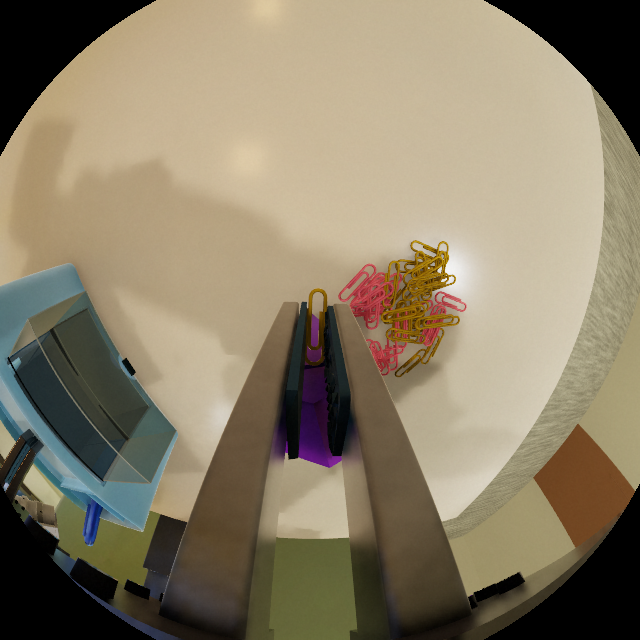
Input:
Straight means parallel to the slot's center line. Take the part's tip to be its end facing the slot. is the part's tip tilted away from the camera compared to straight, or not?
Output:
no
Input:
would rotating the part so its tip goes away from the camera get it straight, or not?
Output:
yes
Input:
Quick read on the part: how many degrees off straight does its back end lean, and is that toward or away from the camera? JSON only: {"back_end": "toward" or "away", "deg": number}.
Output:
{"back_end": "away", "deg": 19}
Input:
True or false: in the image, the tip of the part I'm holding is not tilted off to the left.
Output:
False
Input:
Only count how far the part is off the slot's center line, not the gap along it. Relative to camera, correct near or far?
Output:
Far
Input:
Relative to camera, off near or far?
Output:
Near
